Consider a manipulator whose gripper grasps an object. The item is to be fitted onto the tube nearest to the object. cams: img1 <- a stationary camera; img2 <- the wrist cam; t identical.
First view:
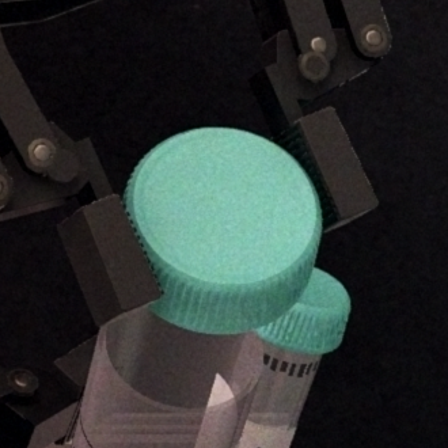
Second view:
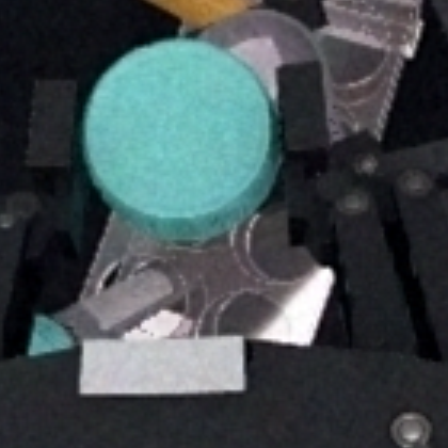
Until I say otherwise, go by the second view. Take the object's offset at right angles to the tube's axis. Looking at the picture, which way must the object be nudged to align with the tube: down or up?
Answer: Up

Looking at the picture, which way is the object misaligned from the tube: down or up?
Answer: Down

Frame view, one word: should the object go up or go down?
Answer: up

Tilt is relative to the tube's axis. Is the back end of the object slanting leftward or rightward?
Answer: It slants rightward.

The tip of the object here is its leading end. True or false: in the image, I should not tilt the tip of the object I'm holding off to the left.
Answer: True

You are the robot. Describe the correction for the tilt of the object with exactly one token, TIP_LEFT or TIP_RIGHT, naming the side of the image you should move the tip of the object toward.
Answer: TIP_RIGHT

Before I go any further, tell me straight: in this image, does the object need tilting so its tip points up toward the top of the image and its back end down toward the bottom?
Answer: Yes

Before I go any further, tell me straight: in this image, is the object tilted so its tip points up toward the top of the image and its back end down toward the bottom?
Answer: No

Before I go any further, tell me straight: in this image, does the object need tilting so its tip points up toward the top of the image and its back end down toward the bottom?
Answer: Yes

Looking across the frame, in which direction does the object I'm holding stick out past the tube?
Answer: To the left.

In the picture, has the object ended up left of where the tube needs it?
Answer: Yes
